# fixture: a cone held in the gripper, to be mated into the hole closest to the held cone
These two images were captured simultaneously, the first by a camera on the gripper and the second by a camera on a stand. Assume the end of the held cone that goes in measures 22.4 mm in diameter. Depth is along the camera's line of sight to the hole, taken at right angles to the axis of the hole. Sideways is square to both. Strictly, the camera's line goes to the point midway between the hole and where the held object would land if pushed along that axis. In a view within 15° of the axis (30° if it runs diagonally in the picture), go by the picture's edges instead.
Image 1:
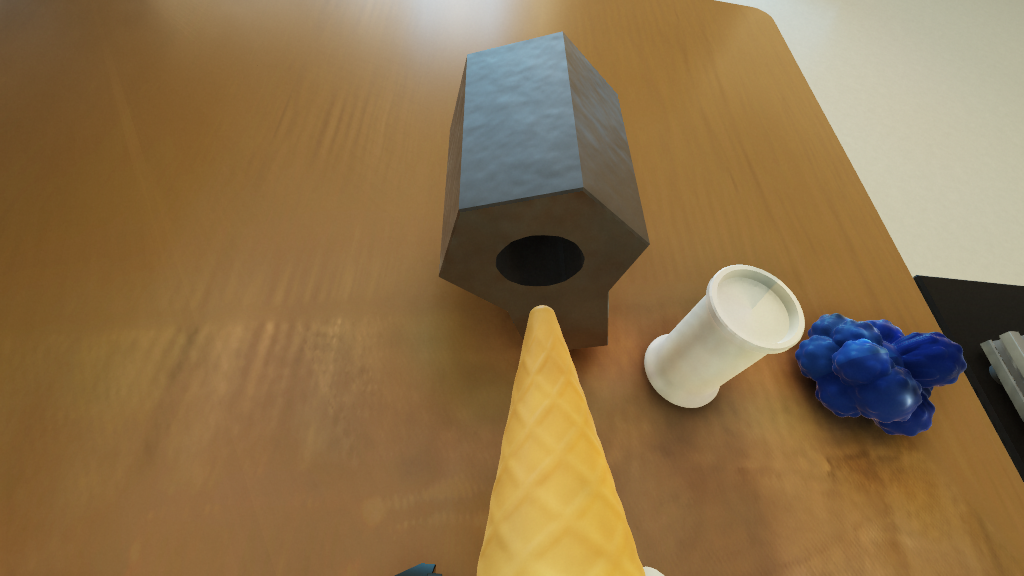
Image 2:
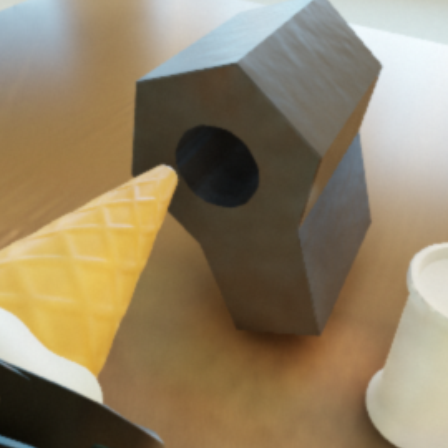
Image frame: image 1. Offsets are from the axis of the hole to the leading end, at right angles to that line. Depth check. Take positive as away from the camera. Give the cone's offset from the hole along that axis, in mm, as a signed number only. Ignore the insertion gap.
-8.9
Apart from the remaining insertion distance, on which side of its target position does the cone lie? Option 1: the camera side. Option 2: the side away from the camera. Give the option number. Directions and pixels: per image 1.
1
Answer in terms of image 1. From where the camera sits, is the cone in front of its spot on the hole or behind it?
in front
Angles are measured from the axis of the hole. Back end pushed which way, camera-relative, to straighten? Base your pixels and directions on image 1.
Toward the camera.
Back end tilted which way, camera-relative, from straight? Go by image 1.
Away from the camera.
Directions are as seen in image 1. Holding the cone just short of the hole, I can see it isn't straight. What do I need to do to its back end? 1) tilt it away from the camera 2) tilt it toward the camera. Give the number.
2
